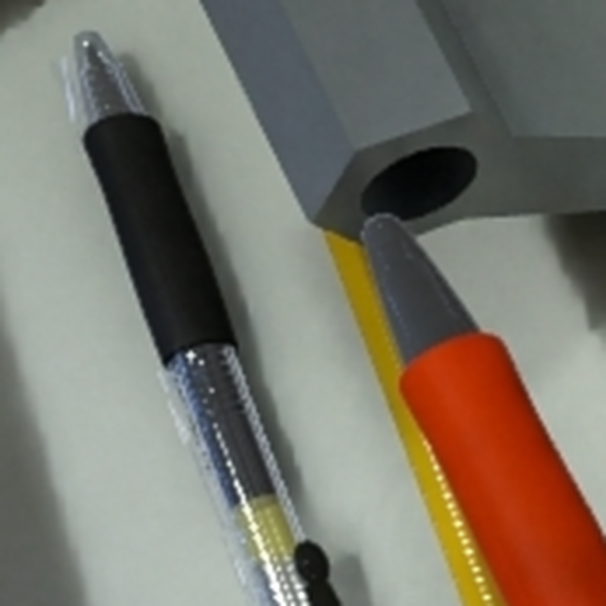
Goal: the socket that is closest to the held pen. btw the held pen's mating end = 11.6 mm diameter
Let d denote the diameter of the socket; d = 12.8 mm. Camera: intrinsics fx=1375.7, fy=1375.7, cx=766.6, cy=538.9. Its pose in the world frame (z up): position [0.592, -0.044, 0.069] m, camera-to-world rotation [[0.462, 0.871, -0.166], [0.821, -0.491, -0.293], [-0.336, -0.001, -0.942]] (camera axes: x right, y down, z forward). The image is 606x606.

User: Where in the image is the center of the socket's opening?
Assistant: [420, 185]
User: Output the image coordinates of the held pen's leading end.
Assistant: [379, 223]
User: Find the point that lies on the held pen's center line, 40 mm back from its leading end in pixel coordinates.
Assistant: [549, 559]
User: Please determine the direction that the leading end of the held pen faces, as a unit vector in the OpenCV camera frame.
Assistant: [-0.47, -0.86, 0.19]
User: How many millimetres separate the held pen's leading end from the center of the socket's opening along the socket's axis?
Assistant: 0.8 mm
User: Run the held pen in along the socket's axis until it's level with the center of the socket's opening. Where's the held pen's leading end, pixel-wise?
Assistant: [375, 217]
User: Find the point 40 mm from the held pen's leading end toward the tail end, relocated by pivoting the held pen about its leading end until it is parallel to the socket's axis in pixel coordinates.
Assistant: [547, 562]
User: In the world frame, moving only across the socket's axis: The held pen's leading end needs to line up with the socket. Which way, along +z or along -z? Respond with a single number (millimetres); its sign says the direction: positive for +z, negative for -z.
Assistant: -0.2
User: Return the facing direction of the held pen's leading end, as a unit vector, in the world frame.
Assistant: [-1.00, -0.02, -0.02]
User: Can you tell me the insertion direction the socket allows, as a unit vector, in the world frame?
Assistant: [-1.00, 0.00, 0.00]
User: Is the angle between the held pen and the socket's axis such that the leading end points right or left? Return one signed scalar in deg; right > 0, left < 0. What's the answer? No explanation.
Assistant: 0
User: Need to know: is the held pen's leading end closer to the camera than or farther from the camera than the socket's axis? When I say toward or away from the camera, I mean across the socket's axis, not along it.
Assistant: Farther
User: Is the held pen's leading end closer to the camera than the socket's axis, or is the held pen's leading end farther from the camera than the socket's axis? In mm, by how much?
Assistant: Farther, 2.3 mm
